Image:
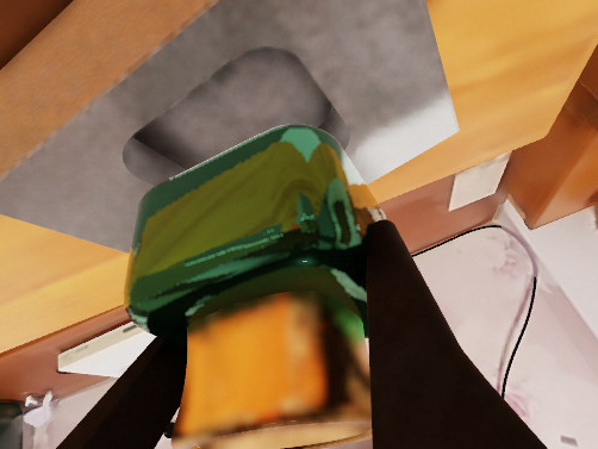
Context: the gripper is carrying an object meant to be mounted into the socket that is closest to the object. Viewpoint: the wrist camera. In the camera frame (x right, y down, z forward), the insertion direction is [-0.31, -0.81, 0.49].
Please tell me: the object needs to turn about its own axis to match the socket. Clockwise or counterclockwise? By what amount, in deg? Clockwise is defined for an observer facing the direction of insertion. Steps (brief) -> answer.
Across its leading end, its midline runs from (193, 243) to (360, 174)
Matched to the socket, that would run from (195, 244) to (359, 172)
So it's rolled about 2° clockwise
Final answer: 2 degrees counterclockwise

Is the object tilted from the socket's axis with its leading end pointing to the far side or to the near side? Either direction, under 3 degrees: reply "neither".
far side

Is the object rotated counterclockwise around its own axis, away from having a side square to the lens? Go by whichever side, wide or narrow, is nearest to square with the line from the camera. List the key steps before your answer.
Across its leading end, its midline runs from (193, 243) to (360, 174)
Square to the camera, that would run from (171, 218) to (366, 204)
So it's rolled about 29° counterclockwise
Final answer: yes

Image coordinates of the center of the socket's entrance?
(247, 151)

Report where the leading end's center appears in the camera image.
(270, 211)

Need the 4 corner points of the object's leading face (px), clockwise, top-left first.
(121, 196), (314, 100), (392, 223), (244, 276)

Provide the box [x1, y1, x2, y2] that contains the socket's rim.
[101, 25, 360, 225]

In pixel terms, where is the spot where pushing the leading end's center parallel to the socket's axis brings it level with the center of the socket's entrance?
(248, 150)

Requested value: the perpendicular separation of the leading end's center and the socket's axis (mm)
0.3
